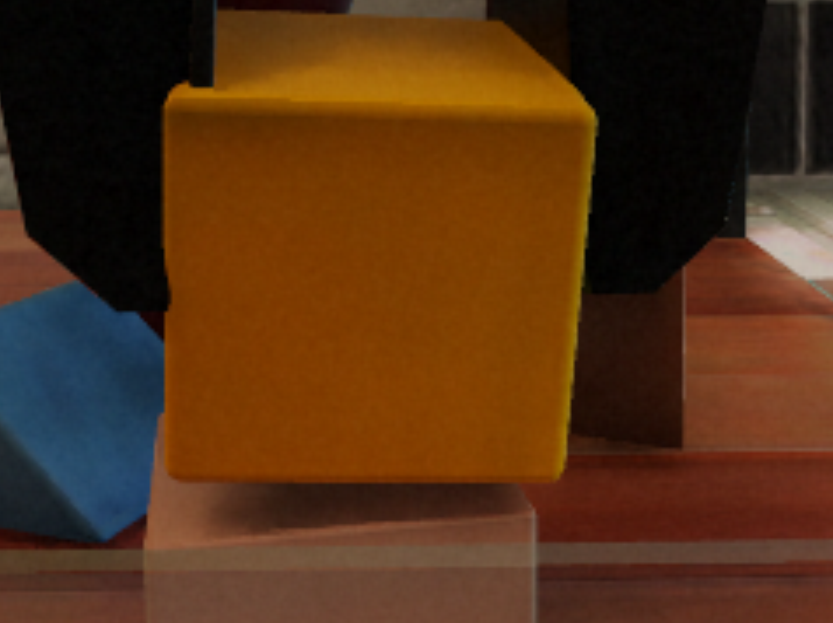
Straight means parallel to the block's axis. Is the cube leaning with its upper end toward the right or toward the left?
Its upper end is leaning toward the right.

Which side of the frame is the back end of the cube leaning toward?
Right

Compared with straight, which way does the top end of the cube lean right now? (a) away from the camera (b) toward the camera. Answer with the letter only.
b

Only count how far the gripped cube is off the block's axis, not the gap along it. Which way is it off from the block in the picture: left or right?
Right

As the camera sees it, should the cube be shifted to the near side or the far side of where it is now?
the far side

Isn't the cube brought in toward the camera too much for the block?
Yes

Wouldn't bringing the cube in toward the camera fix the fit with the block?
No

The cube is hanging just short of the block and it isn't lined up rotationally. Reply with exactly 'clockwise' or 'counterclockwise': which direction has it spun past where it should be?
clockwise
